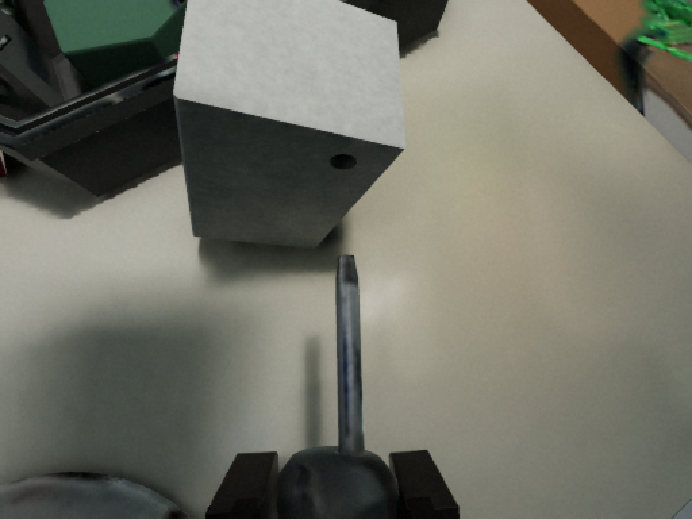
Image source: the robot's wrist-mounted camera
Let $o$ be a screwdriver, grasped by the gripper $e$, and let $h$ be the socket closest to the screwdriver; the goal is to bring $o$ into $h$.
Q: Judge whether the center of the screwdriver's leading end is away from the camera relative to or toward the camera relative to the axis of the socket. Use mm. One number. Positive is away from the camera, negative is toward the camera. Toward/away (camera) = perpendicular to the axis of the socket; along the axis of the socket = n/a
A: 2.5
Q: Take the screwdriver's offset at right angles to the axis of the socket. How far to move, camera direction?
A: 2.5 mm toward the camera.
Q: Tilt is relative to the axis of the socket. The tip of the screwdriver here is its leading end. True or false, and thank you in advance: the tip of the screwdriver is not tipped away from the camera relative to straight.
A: True
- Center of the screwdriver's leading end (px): (346, 255)
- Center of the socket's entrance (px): (343, 162)
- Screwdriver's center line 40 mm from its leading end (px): (348, 455)
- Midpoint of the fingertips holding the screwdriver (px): (334, 483)
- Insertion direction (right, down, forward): [-0.02, -0.96, 0.28]
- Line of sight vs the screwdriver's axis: 76°
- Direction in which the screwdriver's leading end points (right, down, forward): [-0.01, -0.97, 0.23]
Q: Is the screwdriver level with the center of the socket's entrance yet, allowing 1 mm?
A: No
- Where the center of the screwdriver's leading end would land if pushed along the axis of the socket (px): (345, 167)
